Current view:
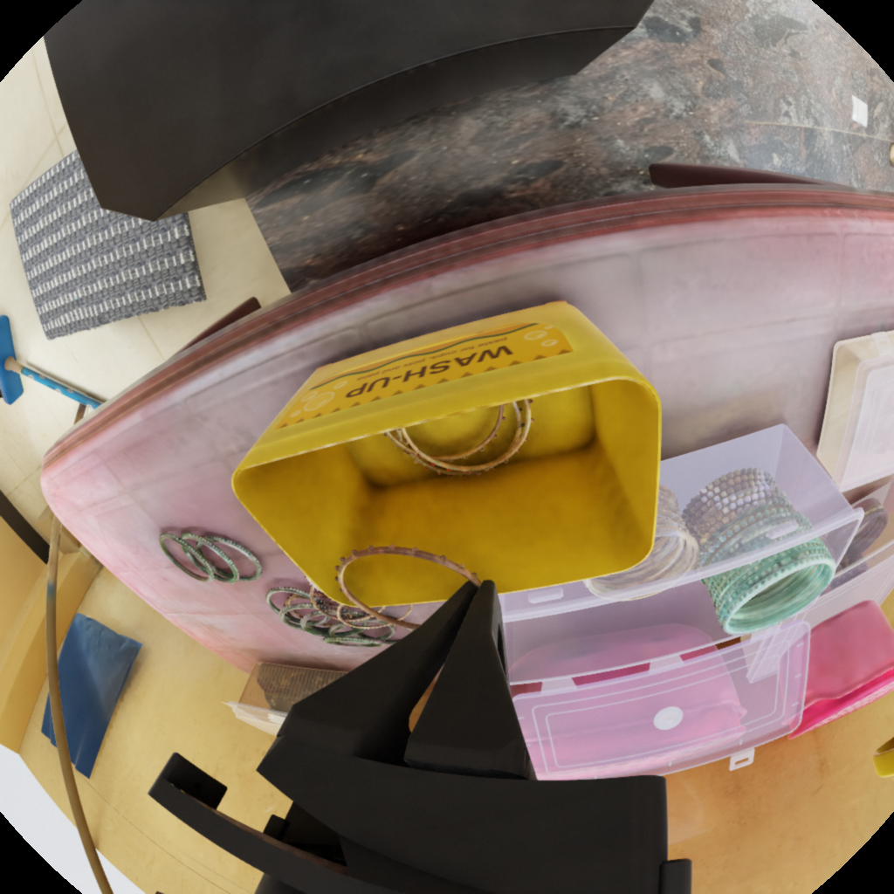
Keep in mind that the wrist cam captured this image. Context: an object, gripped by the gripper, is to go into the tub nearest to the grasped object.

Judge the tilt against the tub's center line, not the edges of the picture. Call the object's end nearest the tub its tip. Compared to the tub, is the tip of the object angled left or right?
Right.
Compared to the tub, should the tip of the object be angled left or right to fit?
Left.
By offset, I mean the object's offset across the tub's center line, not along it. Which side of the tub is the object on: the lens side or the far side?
the far side
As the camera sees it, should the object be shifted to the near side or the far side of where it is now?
the near side
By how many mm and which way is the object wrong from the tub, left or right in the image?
11 mm left
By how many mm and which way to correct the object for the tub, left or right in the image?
11 mm right
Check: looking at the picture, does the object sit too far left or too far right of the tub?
Too far left
